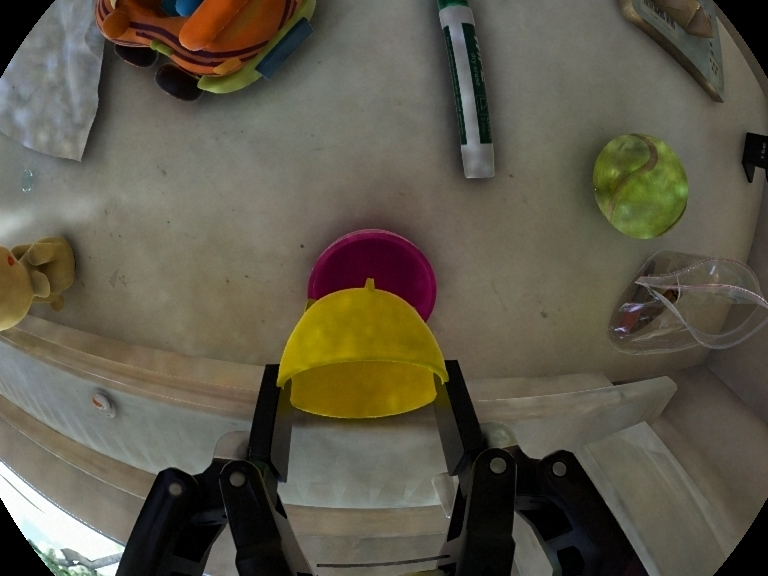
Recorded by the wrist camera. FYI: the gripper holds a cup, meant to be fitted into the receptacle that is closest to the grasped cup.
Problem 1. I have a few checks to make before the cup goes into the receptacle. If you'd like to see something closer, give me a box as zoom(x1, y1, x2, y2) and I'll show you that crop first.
zoom(250, 160, 530, 440)
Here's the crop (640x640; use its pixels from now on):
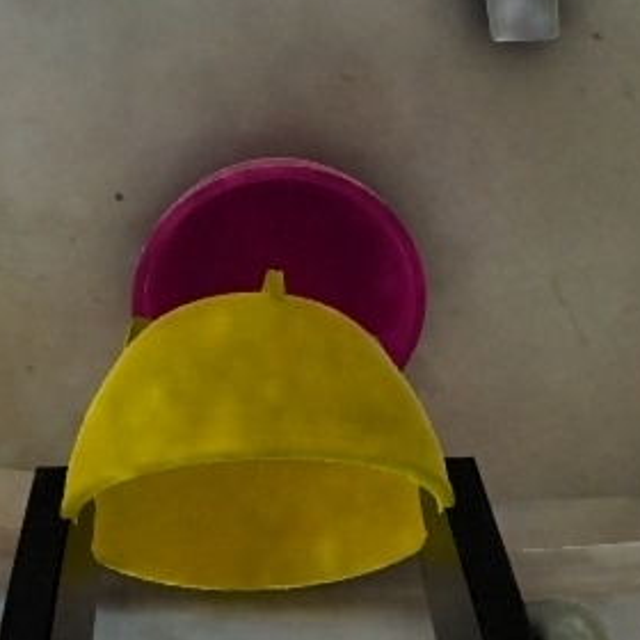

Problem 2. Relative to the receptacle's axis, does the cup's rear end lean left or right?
left

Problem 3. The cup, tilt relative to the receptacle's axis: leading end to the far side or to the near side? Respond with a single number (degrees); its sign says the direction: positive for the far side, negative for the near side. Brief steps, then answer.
Leading end at (251, 352)
30 mm back along its center line: (257, 512)
If it were straight, that would be at (256, 458)
The difference has a component of 66.7 px to the far side
At about 5.19 px/mm, that's 66.7 / 5.19 = 12.9 mm
Its rear end leans asin(12.9 / 30) = 25° that way, so its leading end points to the near side
Answer: -25

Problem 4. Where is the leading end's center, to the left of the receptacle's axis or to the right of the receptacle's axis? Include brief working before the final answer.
Leading end at (251, 352), receptacle at (280, 314)
Gap along the axis ≈ 14.9 mm
Pushed straight in, it lands at (249, 315)
Its miss has a component of 31.3 px left
Scale that way ≈ 5.13 px/mm
Offset = 31.3 / 5.13 = 6.1 mm
Answer: left

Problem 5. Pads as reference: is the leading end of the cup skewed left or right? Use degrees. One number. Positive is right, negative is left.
0
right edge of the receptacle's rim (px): (417, 301)
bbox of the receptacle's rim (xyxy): [141, 179, 416, 428]
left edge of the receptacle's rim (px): (143, 327)
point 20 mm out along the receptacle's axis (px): (288, 366)
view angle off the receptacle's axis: 26°
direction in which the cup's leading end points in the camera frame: [-0.08, -0.76, 0.64]
